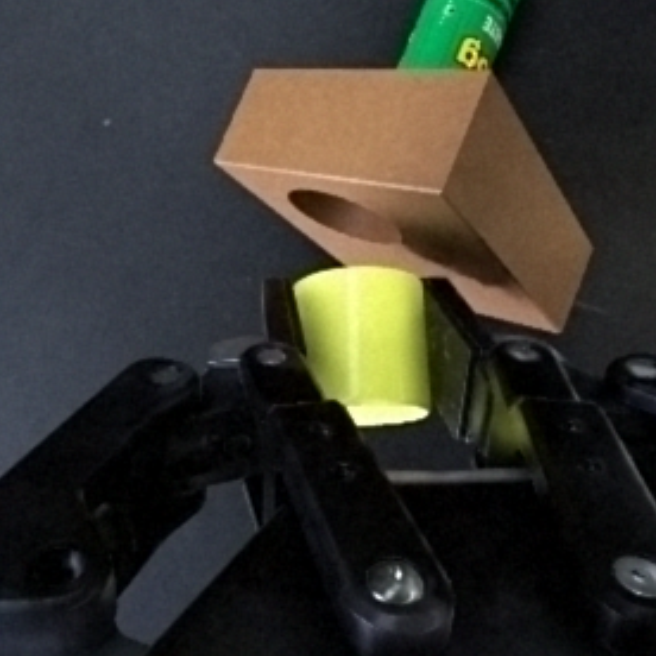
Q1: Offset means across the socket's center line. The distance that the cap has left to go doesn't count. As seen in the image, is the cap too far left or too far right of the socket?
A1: Too far right
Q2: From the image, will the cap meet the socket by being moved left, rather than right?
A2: Yes
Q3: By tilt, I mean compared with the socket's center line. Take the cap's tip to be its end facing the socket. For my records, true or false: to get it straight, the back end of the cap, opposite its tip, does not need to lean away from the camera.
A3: False
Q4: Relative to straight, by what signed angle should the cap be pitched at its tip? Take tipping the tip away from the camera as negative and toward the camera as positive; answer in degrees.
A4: +10°
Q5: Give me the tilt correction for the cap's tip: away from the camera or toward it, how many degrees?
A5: Toward the camera, 10°
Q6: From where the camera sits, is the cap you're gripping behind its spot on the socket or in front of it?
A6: In front
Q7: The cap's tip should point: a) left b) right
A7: b
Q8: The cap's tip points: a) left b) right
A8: a
